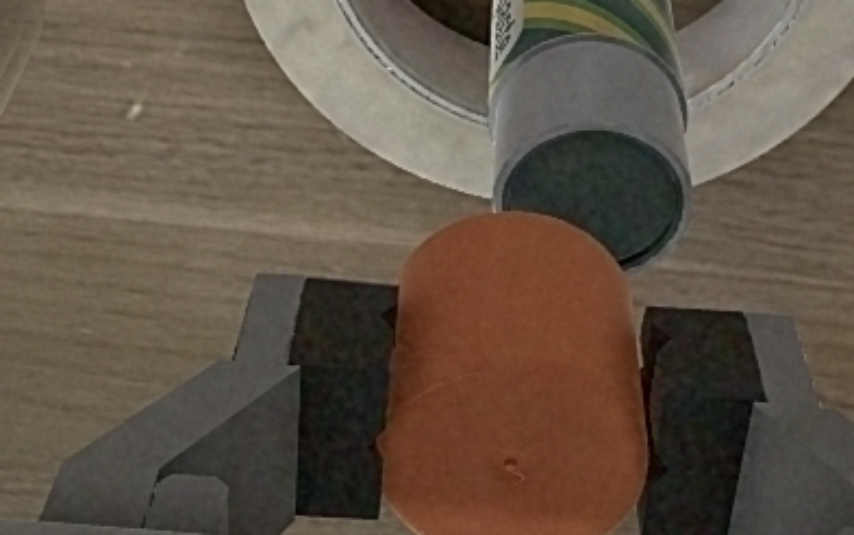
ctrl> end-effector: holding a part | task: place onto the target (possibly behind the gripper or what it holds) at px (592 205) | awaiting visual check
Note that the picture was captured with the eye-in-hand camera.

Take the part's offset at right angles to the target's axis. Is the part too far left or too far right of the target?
left
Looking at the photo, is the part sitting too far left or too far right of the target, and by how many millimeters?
Too far left, 9.6 mm
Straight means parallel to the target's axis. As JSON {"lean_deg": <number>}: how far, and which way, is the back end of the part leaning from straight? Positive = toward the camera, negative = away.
{"lean_deg": 4}
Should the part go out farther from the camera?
Yes
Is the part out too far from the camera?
No
